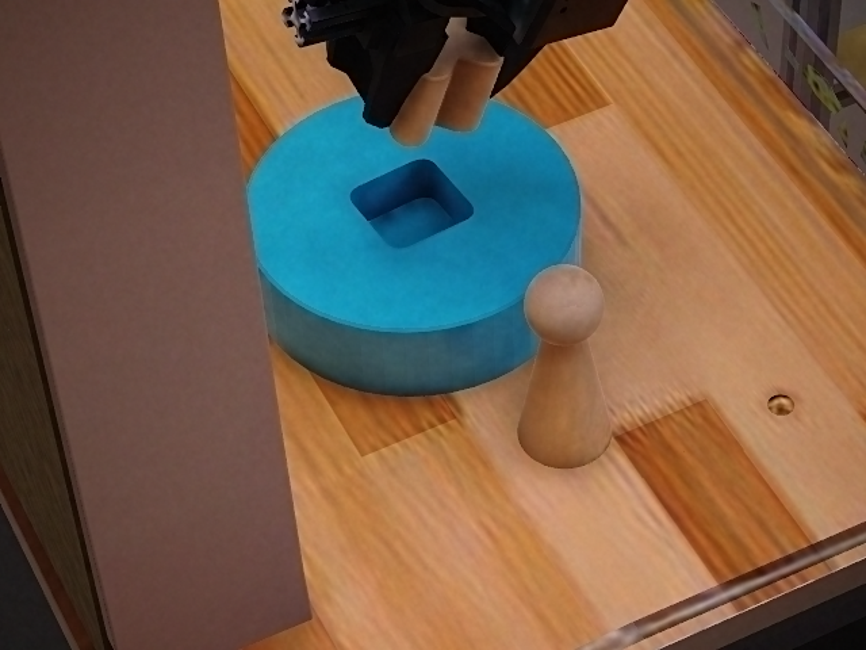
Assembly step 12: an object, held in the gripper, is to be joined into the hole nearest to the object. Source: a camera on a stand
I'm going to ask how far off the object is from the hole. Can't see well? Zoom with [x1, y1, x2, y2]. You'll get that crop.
[280, 0, 600, 320]
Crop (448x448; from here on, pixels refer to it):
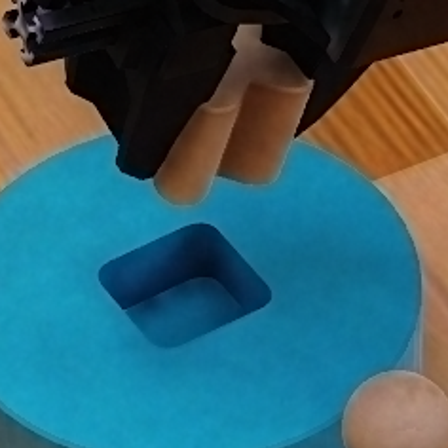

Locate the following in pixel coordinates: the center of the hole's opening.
(184, 284)

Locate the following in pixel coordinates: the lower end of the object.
(191, 146)

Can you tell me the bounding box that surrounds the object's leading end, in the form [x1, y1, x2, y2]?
[96, 82, 286, 213]

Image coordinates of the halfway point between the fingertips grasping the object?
(187, 115)

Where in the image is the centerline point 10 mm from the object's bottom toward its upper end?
(205, 108)

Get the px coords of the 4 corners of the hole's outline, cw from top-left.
(89, 270), (205, 216), (279, 299), (161, 355)

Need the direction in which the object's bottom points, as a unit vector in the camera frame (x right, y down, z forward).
[-0.25, 0.64, 0.73]

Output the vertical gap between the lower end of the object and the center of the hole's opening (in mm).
38.5 mm

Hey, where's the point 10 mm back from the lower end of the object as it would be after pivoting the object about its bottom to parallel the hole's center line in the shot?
(189, 107)

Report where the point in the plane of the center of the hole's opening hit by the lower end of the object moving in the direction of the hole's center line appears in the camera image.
(200, 291)

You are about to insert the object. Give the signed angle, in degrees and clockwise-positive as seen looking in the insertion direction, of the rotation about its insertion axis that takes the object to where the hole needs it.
+2°

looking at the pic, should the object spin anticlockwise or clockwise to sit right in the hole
clockwise

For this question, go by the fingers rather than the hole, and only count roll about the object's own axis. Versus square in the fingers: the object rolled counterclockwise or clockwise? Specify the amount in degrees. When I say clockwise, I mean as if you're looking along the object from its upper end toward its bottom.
counterclockwise, 1°

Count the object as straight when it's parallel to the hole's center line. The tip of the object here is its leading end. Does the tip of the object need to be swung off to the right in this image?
Yes.

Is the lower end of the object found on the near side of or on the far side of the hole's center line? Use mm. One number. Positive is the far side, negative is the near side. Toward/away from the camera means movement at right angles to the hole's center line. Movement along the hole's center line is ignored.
-2.1

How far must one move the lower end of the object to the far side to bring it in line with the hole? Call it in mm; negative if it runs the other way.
2.1
